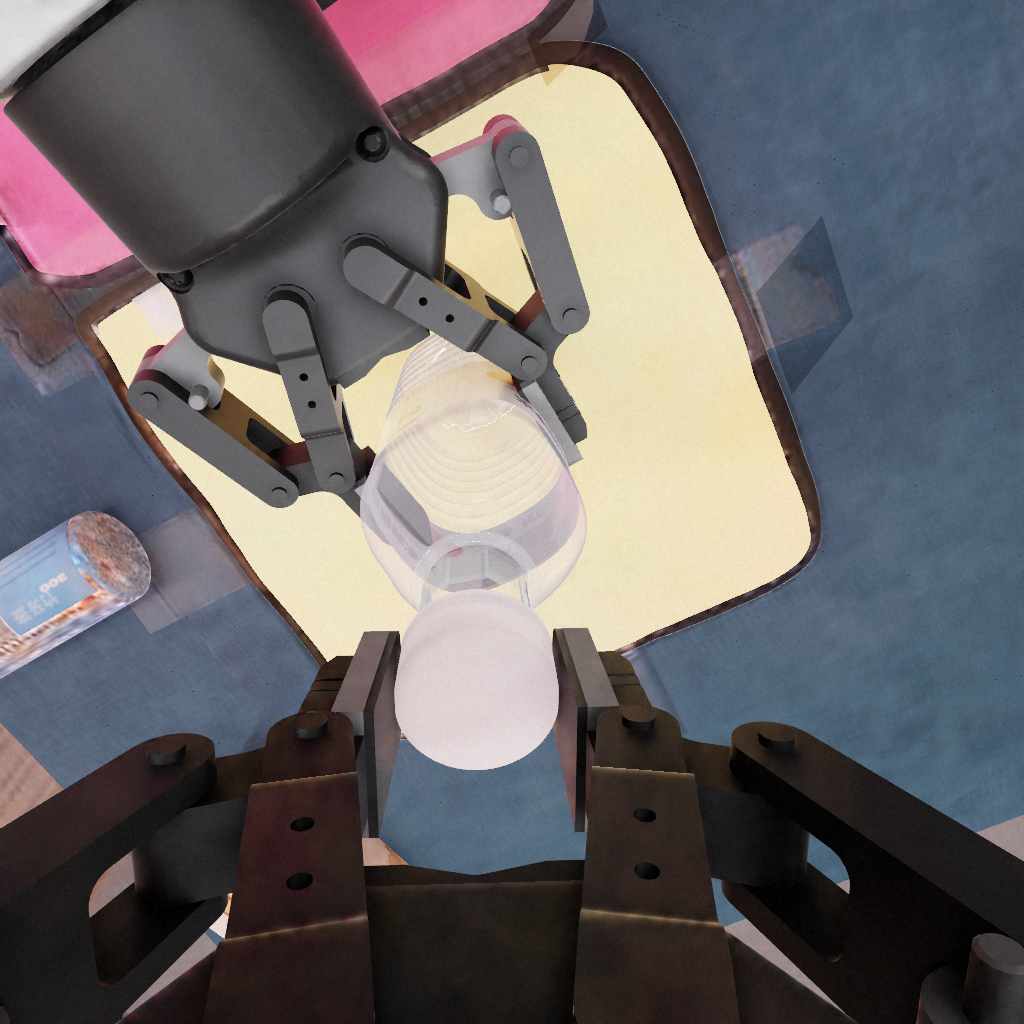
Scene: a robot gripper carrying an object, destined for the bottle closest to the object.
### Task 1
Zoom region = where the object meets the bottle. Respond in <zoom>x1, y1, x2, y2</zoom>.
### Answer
<zoom>350, 450, 650, 750</zoom>
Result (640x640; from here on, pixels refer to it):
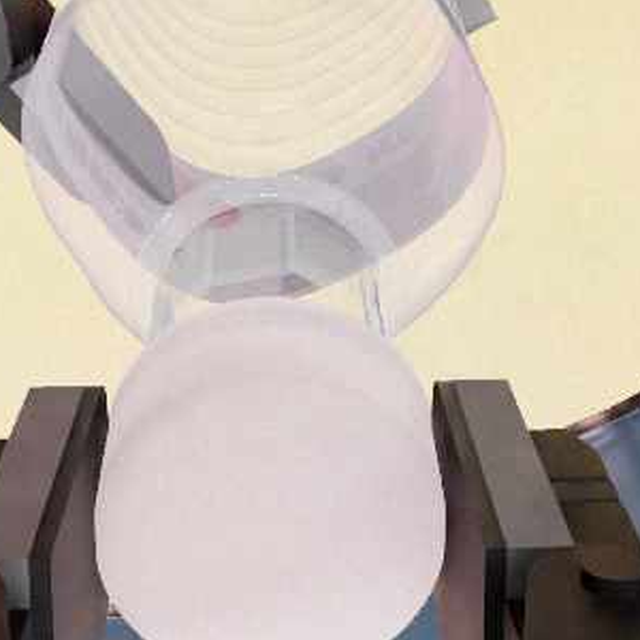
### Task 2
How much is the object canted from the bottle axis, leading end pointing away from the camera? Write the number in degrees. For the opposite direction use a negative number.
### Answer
+3
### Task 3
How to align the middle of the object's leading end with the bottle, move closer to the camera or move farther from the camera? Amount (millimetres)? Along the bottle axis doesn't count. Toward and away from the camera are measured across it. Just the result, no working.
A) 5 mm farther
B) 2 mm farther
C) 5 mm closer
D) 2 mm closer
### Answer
B
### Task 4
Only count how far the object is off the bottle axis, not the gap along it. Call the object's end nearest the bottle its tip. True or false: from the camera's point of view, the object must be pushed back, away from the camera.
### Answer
True
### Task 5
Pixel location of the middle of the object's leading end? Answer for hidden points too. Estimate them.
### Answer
(270, 442)
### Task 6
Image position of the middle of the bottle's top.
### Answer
(271, 367)
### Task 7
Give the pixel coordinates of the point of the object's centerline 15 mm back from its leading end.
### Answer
(270, 531)
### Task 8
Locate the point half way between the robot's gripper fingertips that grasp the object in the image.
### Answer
(270, 507)
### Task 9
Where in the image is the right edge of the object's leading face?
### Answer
(433, 439)
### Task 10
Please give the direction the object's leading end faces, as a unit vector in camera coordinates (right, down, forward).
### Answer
[-0.04, -0.36, 0.93]
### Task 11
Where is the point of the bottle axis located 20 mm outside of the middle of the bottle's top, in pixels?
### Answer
(272, 477)
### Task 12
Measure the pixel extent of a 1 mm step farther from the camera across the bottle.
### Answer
8.0
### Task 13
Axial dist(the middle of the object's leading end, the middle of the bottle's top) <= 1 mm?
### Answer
No
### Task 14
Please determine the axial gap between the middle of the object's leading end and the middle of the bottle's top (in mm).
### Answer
16 mm
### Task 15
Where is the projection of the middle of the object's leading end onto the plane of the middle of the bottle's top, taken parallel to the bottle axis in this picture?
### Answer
(270, 355)
